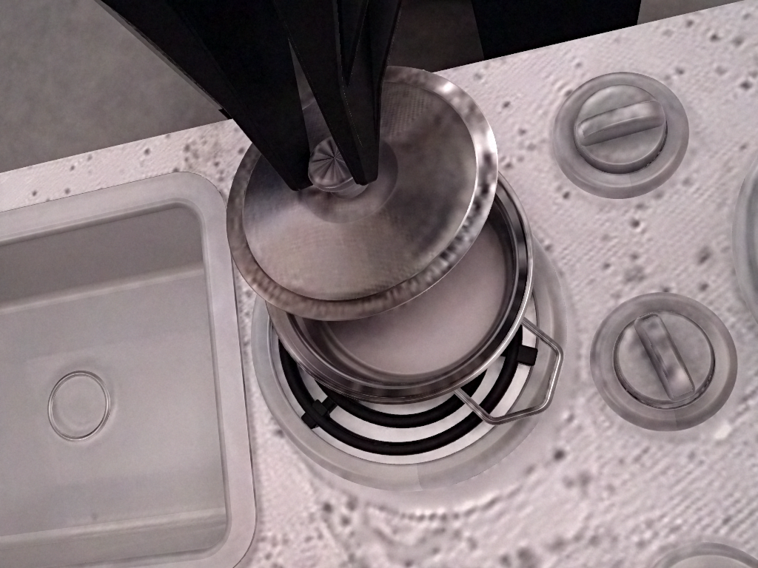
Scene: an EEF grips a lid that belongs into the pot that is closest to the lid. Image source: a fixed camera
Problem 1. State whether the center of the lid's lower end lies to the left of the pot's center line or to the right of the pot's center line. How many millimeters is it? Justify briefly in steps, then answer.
Leading end at (355, 185), pot at (392, 263)
Gap along the axis ≈ 34.9 mm
Pushed straight in, it lands at (379, 213)
Its miss has a component of 12.7 px to the left
Scale that way ≈ 2.65 px/mm
Offset = 12.7 / 2.65 = 4.8 mm
So: 4.8 mm left
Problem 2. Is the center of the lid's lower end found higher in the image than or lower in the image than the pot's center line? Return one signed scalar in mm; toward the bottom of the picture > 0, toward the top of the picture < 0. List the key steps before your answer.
Leading end at (355, 185), pot at (392, 263)
Gap along the axis ≈ 34.9 mm
Pushed straight in, it lands at (379, 213)
Its miss has a component of 51.1 px toward the top of the picture
Scale that way ≈ 2.65 px/mm
Offset = 51.1 / 2.65 = 19.3 mm
So: -19.3
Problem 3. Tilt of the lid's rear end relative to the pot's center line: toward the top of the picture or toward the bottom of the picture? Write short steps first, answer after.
Leading end at (355, 185)
10 mm back along its center line: (343, 170)
If it were straight, that would be at (346, 176)
The difference has a component of 7.4 px toward the top of the picture
At about 3.05 px/mm, that's 7.4 / 3.05 = 2.4 mm
Its rear end leans asin(2.4 / 10) = 14° that way, so its leading end points toward the bottom of the picture
So: up
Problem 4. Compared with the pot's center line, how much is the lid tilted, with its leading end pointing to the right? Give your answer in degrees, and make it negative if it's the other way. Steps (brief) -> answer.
Leading end at (355, 185)
10 mm back along its center line: (343, 170)
If it were straight, that would be at (346, 176)
The difference has a component of 3.5 px to the left
At about 3.06 px/mm, that's 3.5 / 3.06 = 1.1 mm
Its rear end leans asin(1.1 / 10) = 6° that way, so its leading end points to the right
So: 6
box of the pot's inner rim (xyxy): [267, 137, 528, 396]
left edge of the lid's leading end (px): (228, 203)
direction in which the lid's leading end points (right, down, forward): [0.34, 0.39, 0.86]
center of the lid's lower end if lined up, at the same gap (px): (369, 242)
